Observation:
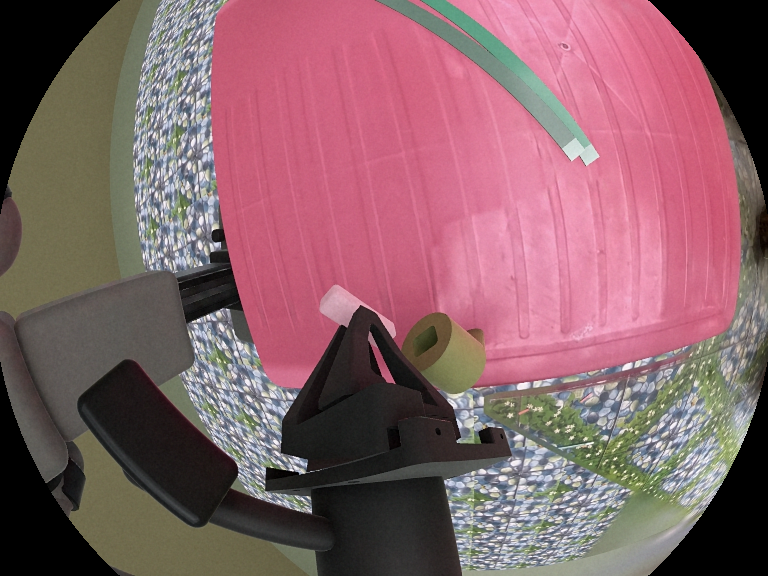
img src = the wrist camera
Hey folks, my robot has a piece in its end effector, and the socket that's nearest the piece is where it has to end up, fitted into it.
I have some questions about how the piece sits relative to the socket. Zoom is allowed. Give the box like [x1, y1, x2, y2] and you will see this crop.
[300, 270, 450, 420]
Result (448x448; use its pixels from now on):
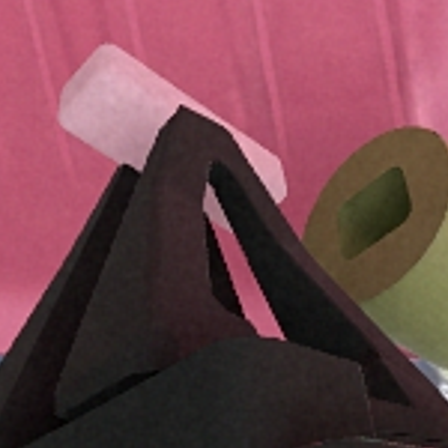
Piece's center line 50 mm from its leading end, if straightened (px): (79, 76)
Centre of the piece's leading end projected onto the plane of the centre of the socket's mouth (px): (345, 253)
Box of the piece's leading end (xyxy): [236, 159, 293, 241]
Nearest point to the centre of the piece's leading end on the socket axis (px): (292, 156)
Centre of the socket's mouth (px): (372, 212)
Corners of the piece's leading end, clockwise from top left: (236, 203), (283, 159), (293, 196), (242, 241)
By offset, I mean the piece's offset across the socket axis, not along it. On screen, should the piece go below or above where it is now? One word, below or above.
above
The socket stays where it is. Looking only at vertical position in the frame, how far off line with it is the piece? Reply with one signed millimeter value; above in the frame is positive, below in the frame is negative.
-11.7 mm
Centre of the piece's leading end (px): (263, 200)
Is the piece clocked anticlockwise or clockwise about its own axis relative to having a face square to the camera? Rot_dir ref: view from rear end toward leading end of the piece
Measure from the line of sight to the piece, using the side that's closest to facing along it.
Clockwise
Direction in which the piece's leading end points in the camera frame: [0.73, 0.55, 0.41]
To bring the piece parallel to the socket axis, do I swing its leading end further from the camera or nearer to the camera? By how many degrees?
Nearer, 1°
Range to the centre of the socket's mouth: 19.4 cm
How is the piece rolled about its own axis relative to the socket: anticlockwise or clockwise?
Anticlockwise
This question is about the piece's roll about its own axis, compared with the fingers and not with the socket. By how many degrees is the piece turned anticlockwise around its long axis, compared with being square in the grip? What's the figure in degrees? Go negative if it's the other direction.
9
